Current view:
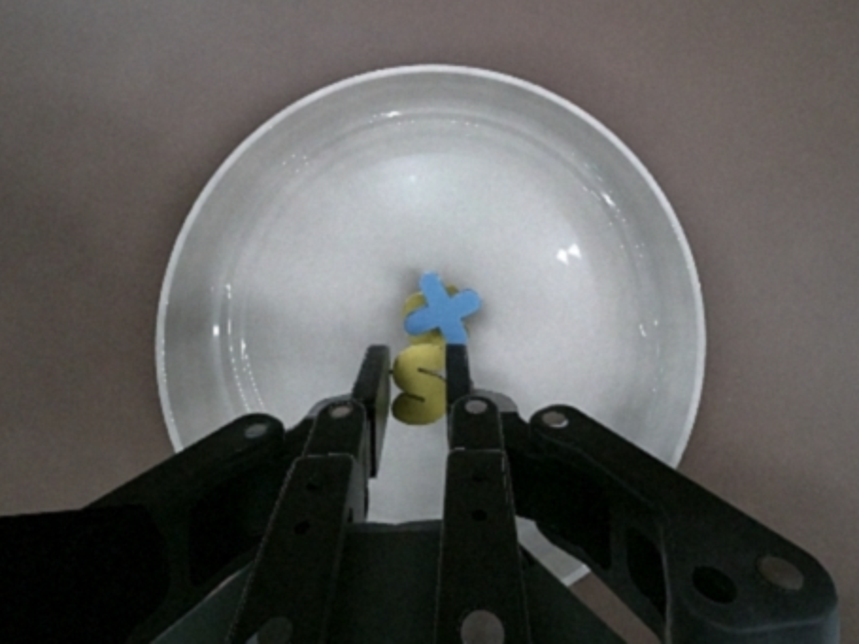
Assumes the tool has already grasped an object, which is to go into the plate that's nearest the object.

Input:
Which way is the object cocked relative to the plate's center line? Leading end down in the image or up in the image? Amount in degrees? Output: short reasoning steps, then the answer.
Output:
Leading end at (422,381)
10 mm back along its center line: (420,384)
If it were straight, that would be at (421,391)
The difference has a component of 6.3 px up in the image
At about 3.18 px/mm, that's 6.3 / 3.18 = 2.0 mm
Its back end leans asin(2.0 / 10) = 12° that way, so its leading end points down in the image
So: 12 degrees down
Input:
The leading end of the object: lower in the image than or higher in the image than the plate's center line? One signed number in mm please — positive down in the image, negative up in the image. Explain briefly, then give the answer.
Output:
Leading end at (422,381), plate at (435,330)
Gap along the axis ≈ 6.1 mm
Pushed straight in, it lands at (422,376)
Its miss has a component of 45.3 px down in the image
Scale that way ≈ 2.84 px/mm
Offset = 45.3 / 2.84 = 16.0 mm
So: 16.0
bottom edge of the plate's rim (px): (434,616)
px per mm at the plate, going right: 2.8
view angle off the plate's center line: 12 degrees
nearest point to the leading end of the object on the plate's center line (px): (435,334)
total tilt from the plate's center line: 12 degrees
